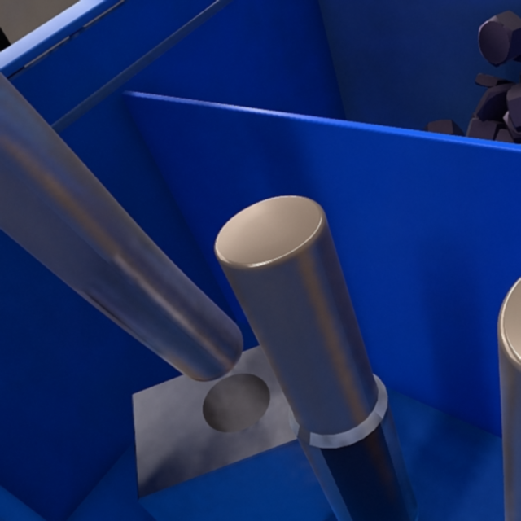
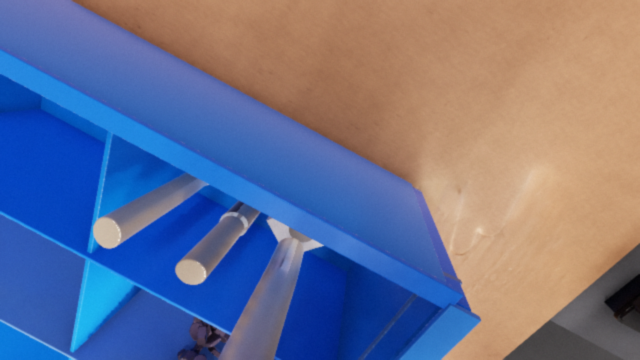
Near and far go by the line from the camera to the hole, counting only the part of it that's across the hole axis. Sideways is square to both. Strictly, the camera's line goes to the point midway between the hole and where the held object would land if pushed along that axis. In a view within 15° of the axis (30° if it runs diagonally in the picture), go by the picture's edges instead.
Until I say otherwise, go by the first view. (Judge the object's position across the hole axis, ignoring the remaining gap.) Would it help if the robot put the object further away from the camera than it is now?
Yes
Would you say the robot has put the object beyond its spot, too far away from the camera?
No
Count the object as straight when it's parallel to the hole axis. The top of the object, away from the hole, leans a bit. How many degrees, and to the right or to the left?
11° to the left
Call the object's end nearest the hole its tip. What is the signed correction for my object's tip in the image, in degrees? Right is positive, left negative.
-11°
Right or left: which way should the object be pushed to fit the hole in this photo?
It should be pushed to the left.
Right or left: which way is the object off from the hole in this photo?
It's off to the right.
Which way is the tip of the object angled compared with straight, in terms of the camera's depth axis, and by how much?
Away from the camera, 4°
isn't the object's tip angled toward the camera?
no
